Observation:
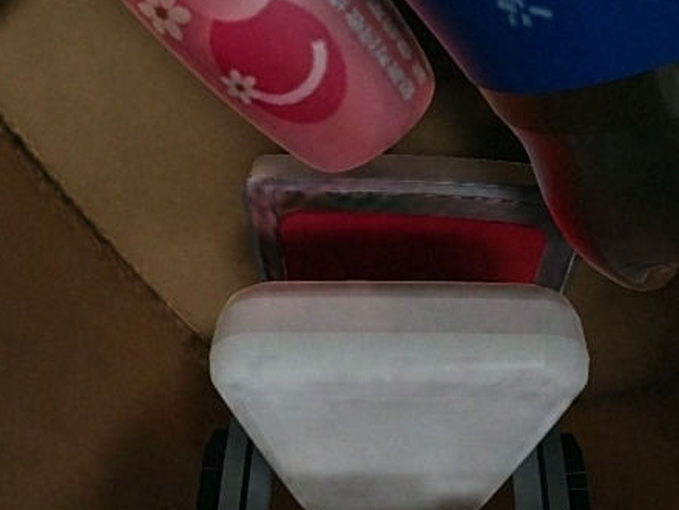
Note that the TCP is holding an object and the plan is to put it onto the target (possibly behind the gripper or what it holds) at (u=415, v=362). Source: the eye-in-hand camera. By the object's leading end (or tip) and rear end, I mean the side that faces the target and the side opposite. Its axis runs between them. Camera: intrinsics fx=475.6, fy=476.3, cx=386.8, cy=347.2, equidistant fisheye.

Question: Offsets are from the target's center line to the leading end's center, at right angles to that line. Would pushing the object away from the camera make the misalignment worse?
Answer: No

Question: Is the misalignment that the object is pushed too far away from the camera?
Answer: No

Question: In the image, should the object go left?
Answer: No

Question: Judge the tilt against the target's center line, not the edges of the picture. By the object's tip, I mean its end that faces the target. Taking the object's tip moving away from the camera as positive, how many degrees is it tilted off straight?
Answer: -6°

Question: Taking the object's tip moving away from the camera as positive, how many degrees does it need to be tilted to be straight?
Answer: 6°
